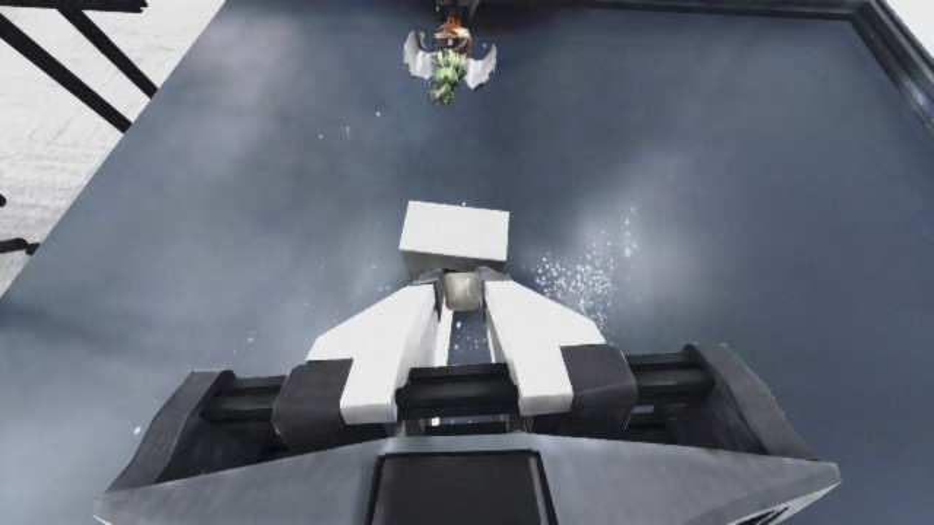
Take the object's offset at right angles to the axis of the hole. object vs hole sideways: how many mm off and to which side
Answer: 7.9 mm, right
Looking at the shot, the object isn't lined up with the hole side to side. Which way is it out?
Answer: Right
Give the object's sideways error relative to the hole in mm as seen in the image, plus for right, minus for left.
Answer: +7.9 mm
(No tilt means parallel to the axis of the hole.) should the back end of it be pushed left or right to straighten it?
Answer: left
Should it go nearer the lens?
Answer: No
